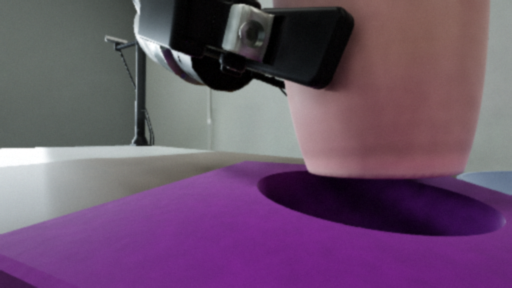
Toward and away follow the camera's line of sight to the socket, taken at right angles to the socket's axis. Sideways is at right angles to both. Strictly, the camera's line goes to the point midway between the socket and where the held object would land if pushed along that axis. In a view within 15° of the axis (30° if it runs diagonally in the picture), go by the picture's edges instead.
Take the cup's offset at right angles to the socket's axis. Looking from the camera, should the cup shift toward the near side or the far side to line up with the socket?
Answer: Near side
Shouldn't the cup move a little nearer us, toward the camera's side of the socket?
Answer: Yes
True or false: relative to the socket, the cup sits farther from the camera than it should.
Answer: True
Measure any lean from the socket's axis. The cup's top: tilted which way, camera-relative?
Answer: Away from the camera.
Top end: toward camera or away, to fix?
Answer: toward
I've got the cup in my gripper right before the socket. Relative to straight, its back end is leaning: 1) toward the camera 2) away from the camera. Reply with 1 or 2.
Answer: 2
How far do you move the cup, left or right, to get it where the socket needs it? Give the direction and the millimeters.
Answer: 7.2 mm left
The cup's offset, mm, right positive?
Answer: 7.2 mm
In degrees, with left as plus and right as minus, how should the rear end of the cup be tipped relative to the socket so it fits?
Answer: -6°
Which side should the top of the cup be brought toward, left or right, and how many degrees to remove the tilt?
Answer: Right, 6°
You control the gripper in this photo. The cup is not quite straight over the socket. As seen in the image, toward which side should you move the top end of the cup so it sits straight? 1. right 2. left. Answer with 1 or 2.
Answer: 1
